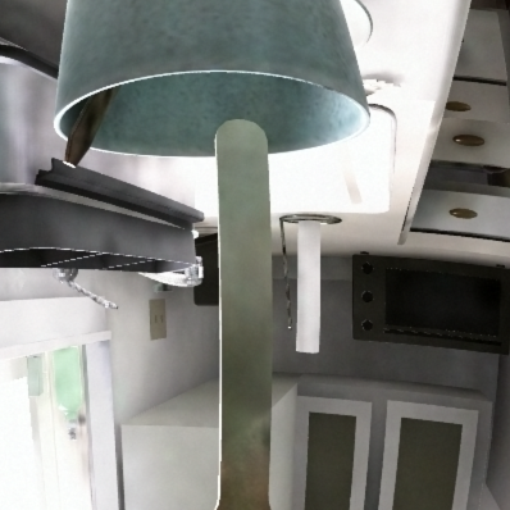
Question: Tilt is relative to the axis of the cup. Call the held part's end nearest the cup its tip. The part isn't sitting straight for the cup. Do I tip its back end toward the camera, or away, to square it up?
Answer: Away
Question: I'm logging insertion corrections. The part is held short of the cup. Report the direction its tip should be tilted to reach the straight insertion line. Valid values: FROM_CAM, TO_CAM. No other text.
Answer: TO_CAM
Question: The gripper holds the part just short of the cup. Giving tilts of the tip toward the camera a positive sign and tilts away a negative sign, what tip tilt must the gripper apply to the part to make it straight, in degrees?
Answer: +4°
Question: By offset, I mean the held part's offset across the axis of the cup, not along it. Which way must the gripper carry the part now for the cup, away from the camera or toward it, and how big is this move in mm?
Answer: Away from the camera, 9.0 mm.
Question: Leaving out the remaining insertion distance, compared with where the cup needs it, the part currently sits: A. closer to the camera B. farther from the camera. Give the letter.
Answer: A
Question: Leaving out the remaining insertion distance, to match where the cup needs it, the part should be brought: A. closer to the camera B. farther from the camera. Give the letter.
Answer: B
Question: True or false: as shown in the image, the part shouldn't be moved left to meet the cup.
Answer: False
